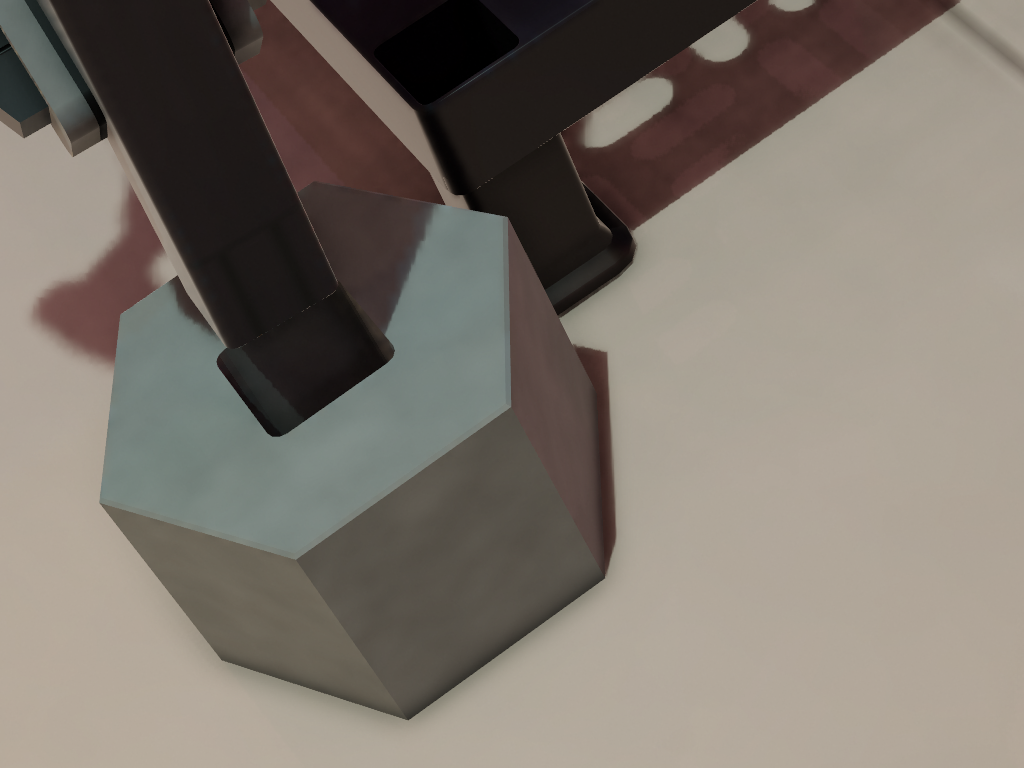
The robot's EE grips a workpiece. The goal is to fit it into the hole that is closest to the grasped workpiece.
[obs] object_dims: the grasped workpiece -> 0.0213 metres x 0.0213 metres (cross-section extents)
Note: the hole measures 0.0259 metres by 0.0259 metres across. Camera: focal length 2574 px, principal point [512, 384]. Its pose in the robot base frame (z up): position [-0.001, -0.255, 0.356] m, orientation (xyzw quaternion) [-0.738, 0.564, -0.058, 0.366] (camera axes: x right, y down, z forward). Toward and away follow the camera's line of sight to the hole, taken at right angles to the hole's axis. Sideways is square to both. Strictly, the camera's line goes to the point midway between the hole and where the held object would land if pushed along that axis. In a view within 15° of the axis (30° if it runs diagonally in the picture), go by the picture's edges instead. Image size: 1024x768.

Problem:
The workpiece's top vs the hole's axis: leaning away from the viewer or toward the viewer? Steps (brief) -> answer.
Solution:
If it were straight, the workpiece would be seen about 48° from end-on
It's seen about 52° from end-on
Its top leans 52 - 48 = 4° away from the viewer, so its bottom points toward the viewer
Answer: Away
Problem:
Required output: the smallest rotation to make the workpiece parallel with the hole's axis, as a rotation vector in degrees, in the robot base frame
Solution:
[-1, -6, 0]
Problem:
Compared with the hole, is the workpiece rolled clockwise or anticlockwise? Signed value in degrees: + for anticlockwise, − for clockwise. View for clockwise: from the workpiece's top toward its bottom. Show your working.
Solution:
Across its bottom, its midline runs from [206, 321] to [317, 256]
Matched to the hole, that would run from [207, 321] to [316, 256]
So it's rolled about 1° clockwise
Answer: -1
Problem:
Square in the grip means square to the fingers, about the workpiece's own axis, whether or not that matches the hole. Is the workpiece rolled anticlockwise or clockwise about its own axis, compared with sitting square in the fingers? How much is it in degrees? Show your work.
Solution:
Across its bottom, its midline runs from [206, 321] to [317, 256]
Square in the fingers, that would run from [206, 321] to [317, 256]
So it's rolled about 0°
Answer: 0°
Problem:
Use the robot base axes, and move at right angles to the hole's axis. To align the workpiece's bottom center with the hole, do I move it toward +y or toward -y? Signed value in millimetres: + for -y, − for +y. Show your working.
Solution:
Move to the right ≈ -0.1 mm, along [0.75, -0.66, 0.00]
Move away from the viewer ≈ 0.1 mm, along [0.66, 0.75, 0.00]
y: -0.1 × -0.66 + 0.1 × 0.75 = 0.1 mm
Answer: -0.1
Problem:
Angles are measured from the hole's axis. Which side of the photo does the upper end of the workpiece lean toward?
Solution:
The right.
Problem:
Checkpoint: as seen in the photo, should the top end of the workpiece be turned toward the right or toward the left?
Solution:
left
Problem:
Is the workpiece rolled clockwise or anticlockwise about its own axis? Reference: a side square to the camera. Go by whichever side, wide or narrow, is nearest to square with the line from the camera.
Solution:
Anticlockwise
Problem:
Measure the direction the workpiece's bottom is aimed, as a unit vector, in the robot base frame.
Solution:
[-0.10, 0.01, -0.99]
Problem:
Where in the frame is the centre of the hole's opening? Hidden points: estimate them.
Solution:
[304, 356]
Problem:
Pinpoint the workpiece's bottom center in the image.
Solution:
[262, 288]
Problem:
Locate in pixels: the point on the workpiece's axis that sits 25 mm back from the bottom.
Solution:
[208, 177]
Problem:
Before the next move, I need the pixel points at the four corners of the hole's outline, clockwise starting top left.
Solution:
[211, 358], [333, 273], [400, 353], [274, 442]
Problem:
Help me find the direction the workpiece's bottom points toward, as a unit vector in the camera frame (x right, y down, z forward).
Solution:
[0.28, 0.68, 0.67]
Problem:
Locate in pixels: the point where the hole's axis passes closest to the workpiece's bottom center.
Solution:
[261, 288]
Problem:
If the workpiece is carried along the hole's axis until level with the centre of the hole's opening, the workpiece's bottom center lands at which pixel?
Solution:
[304, 356]
